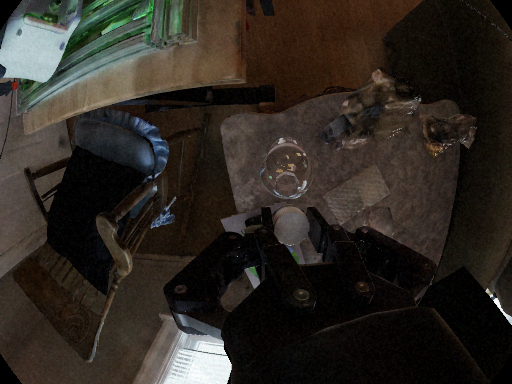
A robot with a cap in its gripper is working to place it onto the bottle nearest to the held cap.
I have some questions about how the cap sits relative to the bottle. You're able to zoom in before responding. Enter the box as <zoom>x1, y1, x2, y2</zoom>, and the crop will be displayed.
<zoom>240, 150, 360, 270</zoom>
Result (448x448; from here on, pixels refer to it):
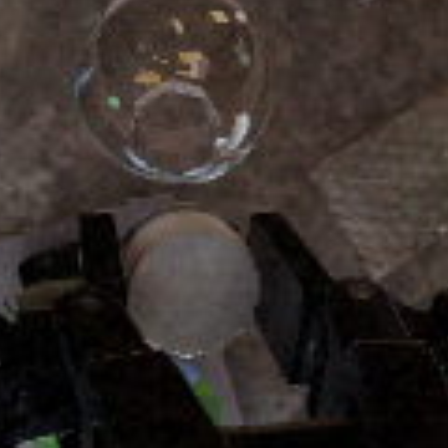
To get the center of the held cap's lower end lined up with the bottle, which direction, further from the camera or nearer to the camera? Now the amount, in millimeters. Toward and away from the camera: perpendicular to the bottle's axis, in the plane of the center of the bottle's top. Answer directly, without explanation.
15.2 mm nearer
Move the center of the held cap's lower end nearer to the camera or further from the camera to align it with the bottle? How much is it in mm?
15.2 mm nearer
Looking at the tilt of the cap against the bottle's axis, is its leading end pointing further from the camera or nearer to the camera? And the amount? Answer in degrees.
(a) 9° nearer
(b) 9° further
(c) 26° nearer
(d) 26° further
b
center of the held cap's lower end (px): (181, 269)
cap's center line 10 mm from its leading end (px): (189, 285)
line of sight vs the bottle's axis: 19°
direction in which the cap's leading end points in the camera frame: [-0.02, -0.19, 0.98]
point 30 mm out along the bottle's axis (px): (174, 175)
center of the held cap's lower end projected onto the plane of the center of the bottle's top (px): (181, 186)
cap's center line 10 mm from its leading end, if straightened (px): (181, 292)
